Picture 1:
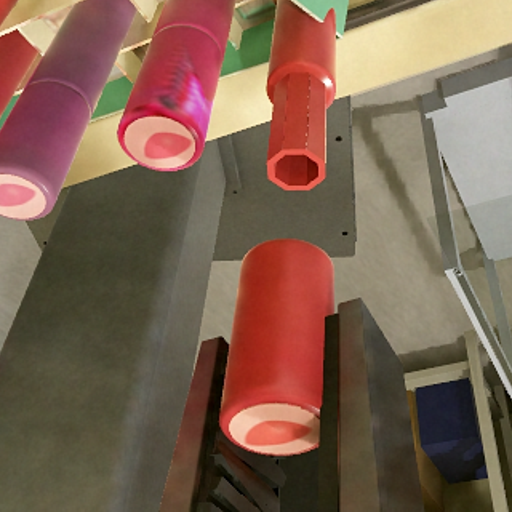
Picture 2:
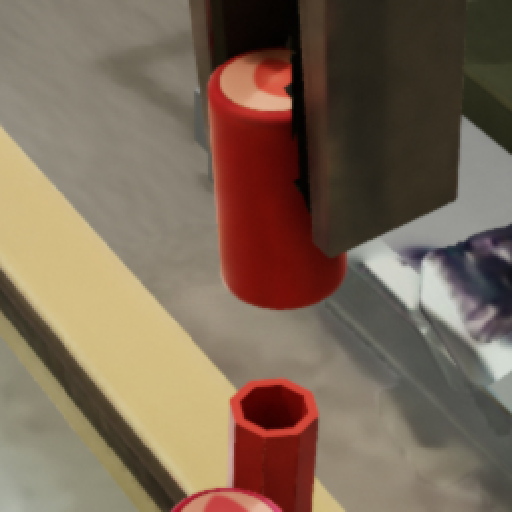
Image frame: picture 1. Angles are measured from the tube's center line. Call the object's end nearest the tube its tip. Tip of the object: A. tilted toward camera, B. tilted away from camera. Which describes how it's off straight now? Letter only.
B
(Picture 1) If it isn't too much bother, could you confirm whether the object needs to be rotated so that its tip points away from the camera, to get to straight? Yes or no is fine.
No
